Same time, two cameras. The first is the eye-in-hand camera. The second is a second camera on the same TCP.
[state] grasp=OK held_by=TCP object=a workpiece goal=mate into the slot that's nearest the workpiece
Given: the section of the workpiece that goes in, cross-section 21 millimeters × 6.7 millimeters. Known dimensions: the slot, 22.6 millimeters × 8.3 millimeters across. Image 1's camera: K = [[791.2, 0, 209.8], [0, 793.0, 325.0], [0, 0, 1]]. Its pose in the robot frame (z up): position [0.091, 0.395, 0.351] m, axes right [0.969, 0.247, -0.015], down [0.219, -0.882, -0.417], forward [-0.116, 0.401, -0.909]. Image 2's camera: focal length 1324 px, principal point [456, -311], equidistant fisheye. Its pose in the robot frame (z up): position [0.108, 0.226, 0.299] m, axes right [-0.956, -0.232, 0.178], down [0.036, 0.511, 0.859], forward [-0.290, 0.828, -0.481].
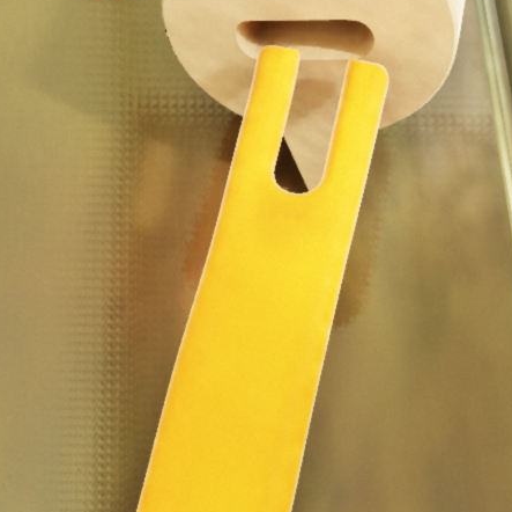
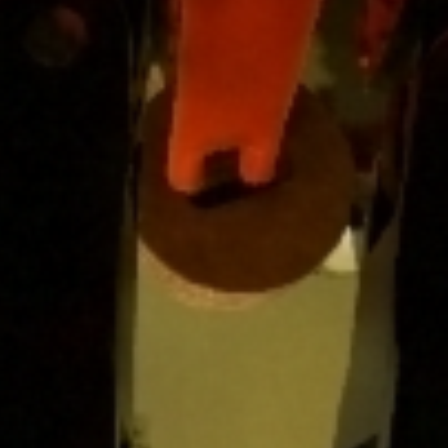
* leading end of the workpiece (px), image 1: [325, 59]
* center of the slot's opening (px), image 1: [303, 40]
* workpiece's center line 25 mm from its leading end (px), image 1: [291, 198]
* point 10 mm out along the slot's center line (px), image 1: [290, 88]
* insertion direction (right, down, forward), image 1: [0.25, -0.88, 0.40]
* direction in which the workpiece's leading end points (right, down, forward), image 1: [0.24, -0.93, 0.28]
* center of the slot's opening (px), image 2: [239, 177]
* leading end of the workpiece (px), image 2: [219, 174]
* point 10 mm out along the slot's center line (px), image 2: [243, 168]
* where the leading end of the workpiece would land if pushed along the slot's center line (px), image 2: [219, 177]
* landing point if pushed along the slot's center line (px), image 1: [328, 46]
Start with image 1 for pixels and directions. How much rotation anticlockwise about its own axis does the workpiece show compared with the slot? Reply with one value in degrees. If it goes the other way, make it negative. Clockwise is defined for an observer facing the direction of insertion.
-14
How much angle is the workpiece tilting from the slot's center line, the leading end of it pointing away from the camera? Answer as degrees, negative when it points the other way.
-7
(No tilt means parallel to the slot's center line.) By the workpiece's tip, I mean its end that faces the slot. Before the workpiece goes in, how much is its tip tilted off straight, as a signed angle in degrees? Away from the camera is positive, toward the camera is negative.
-7°
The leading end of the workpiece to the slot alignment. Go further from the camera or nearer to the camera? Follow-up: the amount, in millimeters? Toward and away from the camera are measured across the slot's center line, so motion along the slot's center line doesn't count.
0.0 mm
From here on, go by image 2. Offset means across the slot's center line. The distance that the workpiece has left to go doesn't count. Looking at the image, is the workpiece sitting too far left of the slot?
Yes
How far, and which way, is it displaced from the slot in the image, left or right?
4.1 mm left
